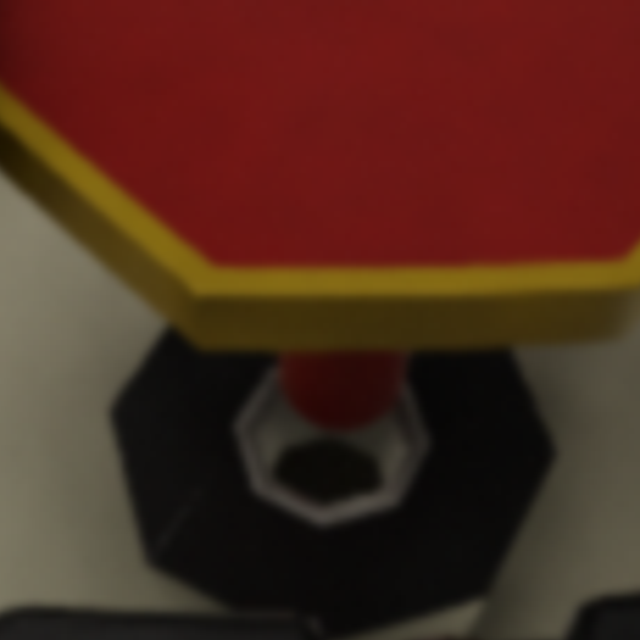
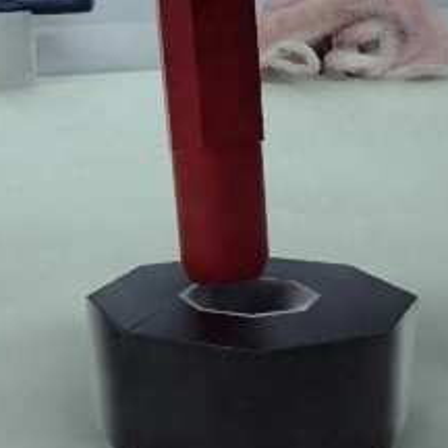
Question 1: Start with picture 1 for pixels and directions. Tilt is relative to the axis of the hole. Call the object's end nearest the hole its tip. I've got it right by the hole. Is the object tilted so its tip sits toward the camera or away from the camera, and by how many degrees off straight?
Tip toward the camera, 8°

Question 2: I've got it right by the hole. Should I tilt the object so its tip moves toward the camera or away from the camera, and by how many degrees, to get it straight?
Tip away from the camera, 8°

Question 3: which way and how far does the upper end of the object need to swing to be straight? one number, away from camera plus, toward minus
-8°

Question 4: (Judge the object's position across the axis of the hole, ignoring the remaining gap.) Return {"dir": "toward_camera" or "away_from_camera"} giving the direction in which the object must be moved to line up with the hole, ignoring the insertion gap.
{"dir": "toward_camera"}

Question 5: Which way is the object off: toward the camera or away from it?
Away from the camera, 4.6 mm.
